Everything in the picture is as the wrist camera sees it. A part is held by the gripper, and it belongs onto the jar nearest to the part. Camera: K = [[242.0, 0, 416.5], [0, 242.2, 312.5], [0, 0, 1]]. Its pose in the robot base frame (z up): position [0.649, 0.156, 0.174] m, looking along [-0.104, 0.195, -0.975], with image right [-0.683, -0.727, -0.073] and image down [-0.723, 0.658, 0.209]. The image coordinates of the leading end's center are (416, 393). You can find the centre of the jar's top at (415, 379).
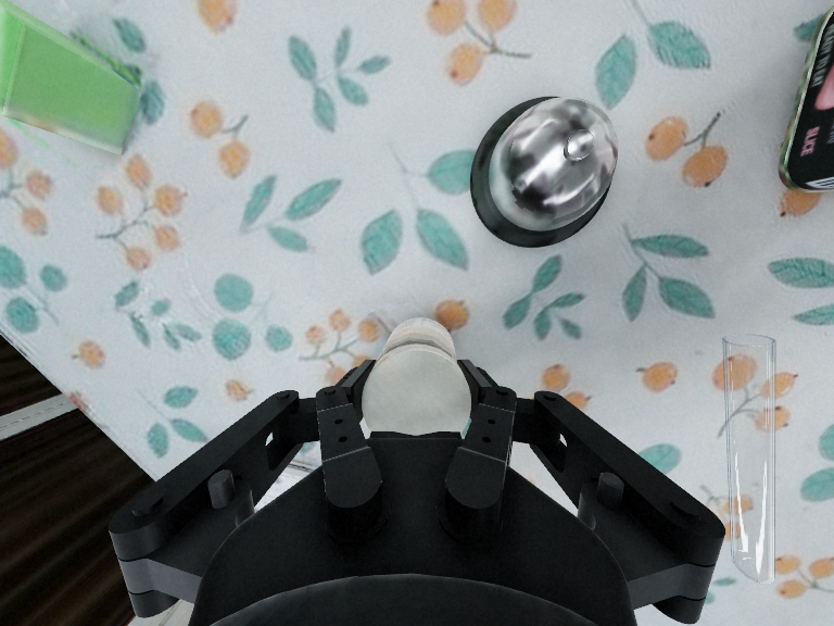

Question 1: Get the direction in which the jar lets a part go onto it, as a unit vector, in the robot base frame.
[0.00, 0.00, -1.00]
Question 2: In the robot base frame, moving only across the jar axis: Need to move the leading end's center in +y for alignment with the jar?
no
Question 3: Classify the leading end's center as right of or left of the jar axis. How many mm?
right, 1.7 mm
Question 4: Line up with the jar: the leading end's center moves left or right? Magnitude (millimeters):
left, 1.7 mm
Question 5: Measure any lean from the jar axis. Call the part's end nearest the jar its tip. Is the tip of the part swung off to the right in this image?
No.
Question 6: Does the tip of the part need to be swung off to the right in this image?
Yes.
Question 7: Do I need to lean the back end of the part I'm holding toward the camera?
No.
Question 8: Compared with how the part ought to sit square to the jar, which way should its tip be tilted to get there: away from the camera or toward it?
Toward it
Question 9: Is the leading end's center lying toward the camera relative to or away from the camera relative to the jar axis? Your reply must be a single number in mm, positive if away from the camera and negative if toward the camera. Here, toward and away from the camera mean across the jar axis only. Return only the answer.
5.9
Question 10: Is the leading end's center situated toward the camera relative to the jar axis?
no
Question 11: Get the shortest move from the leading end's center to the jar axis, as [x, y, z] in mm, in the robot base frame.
[5.0, -3.6, 0.0]
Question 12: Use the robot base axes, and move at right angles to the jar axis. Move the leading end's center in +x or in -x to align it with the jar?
+x
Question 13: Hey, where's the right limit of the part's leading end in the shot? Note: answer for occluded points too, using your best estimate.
(466, 401)
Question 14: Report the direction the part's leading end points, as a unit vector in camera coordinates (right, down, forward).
[0.01, -0.08, 1.00]
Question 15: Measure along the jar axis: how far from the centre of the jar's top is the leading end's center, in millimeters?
4.2 mm
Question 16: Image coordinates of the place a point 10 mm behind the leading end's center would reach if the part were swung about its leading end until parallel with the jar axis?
(415, 404)
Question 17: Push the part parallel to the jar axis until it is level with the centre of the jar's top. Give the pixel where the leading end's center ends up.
(417, 389)
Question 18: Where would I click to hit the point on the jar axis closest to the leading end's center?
(415, 383)
